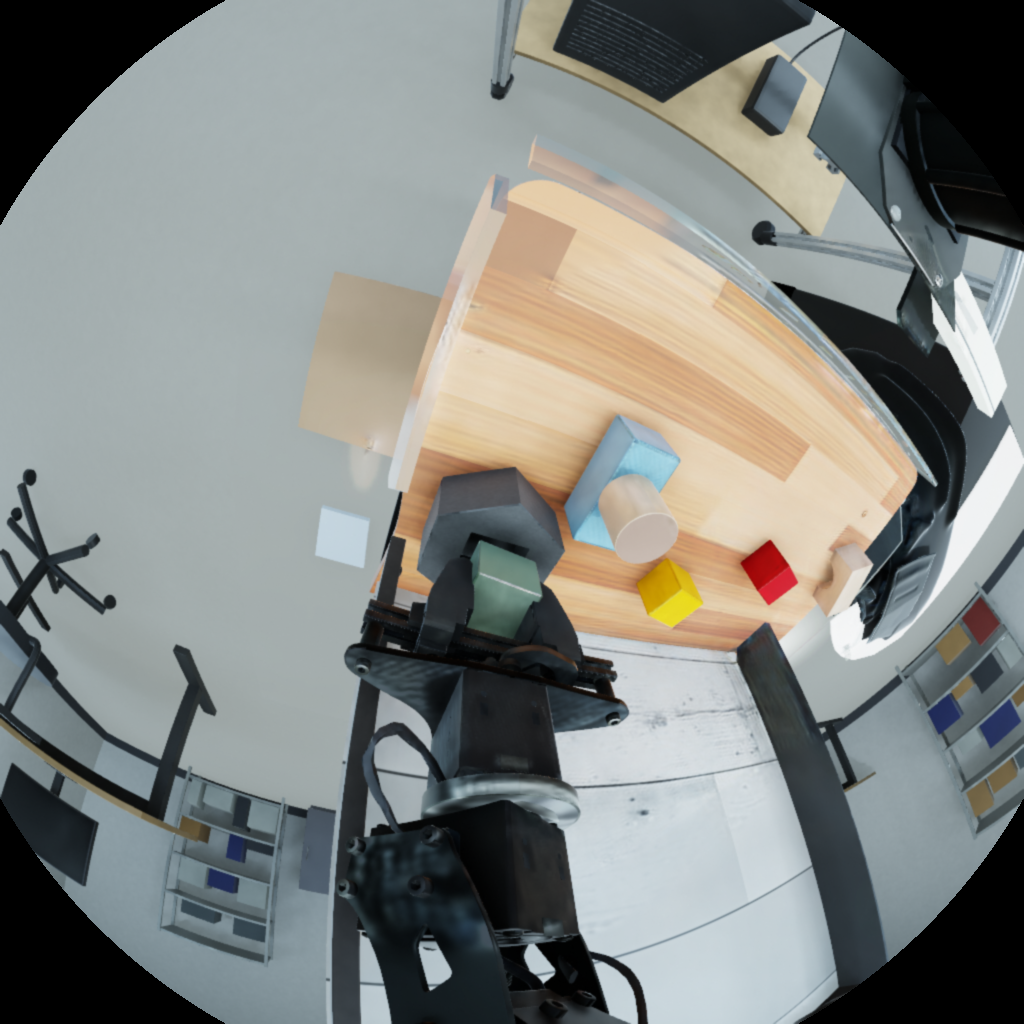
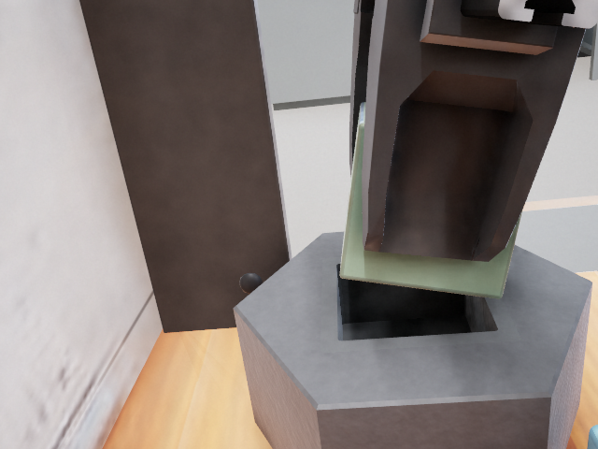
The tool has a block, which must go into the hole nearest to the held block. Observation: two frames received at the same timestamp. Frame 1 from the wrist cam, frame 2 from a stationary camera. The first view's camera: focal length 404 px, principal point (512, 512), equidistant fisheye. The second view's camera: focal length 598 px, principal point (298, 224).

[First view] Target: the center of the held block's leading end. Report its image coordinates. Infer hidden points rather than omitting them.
(495, 574)
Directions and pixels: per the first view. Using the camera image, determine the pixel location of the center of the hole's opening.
(489, 562)
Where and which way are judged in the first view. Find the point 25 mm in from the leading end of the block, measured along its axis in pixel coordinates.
(496, 606)
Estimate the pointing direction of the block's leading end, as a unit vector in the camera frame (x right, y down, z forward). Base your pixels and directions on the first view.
[-0.05, -0.40, 0.91]
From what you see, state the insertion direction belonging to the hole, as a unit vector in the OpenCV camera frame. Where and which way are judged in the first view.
[-0.07, -0.60, 0.80]
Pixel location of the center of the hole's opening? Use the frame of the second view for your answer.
(408, 293)
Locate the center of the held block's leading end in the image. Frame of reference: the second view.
(413, 259)
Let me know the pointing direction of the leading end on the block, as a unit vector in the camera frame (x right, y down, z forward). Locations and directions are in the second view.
[-0.09, 0.94, 0.34]
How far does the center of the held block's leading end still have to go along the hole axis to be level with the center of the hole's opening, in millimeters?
9.3 mm
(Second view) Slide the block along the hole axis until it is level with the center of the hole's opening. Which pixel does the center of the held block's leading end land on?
(415, 298)
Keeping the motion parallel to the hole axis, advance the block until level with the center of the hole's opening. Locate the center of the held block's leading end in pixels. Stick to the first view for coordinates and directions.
(494, 561)
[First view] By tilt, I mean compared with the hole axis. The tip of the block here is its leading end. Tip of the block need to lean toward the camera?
Yes
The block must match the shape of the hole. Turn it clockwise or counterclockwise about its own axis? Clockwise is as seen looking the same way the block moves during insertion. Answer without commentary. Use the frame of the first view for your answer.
Counterclockwise
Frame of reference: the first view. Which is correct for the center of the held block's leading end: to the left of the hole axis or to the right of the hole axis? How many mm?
Right, 2.4 mm
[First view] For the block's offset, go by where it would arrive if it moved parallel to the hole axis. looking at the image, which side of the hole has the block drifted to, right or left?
right
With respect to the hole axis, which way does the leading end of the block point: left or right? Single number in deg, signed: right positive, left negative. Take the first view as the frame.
1
